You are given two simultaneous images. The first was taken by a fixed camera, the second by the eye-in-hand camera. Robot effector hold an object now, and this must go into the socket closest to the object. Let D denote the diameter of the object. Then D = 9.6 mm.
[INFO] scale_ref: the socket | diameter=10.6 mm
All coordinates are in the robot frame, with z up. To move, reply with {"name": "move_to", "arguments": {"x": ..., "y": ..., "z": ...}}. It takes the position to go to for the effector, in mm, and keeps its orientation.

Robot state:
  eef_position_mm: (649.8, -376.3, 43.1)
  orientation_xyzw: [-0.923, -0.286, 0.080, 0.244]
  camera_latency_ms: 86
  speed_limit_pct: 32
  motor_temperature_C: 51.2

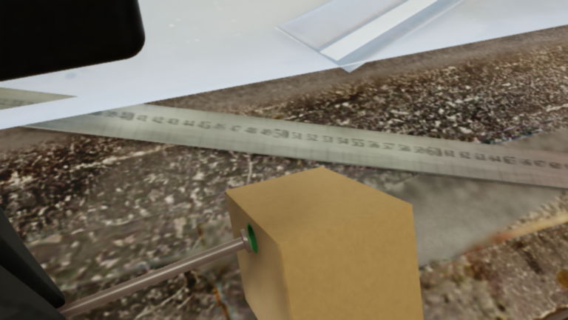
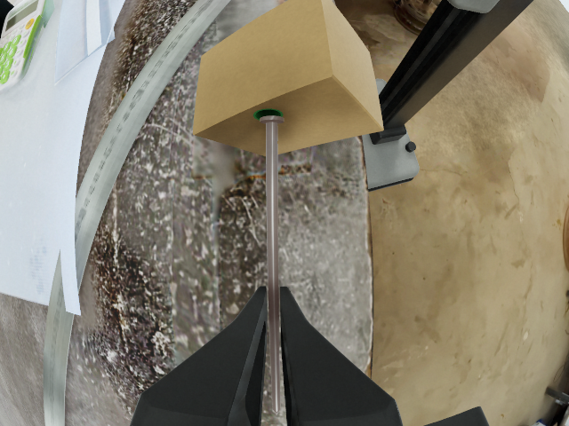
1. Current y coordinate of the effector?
-376.3 mm
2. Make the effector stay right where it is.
{"name": "move_to", "arguments": {"x": 649.8, "y": -376.3, "z": 43.1}}
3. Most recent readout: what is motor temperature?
51.2 C
